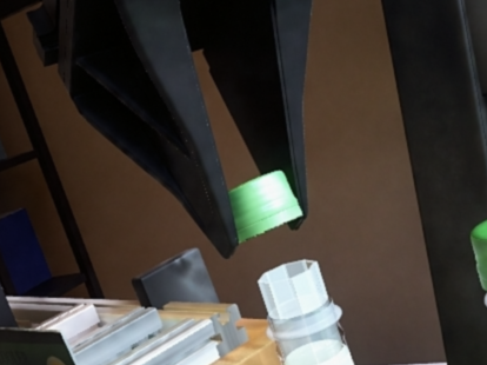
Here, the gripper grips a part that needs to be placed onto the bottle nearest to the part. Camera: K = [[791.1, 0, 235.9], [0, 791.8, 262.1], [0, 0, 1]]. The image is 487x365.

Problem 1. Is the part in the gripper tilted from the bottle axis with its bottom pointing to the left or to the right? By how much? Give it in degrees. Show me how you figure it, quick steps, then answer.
Bottom at (267, 230)
10 mm back along its center line: (255, 203)
If it were straight, that would be at (258, 202)
The difference has a component of 2.9 px to the left
At about 3.03 px/mm, that's 2.9 / 3.03 = 1.0 mm
Its top leans asin(1.0 / 10) = 6° that way, so its bottom points to the right
Answer: 6° right

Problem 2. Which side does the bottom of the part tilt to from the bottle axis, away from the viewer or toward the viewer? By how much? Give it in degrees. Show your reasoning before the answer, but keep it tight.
If it were straight, the part would be seen about 78° from end-on
It's seen about 90° from end-on
Its top leans 90 - 78 = 12° away from the viewer, so its bottom points toward the viewer
Answer: 12° toward

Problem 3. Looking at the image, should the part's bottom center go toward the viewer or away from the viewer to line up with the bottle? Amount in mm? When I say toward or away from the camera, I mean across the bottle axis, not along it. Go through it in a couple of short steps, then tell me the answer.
Bottom at (267, 230), bottle at (287, 271)
Gap along the axis ≈ 14.3 mm
Pushed straight on, it lands at (280, 270)
Its miss has a component of 3.2 px away from the viewer
Scale that way ≈ 0.79 px/mm
Offset = 3.2 / 0.79 = 4.1 mm
Answer: 4.1 mm toward
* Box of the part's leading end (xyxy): [232, 215, 302, 246]
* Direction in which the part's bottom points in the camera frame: [0.40, 0.92, 0.02]
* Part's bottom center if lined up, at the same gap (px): (274, 231)
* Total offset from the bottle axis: 4.6 mm
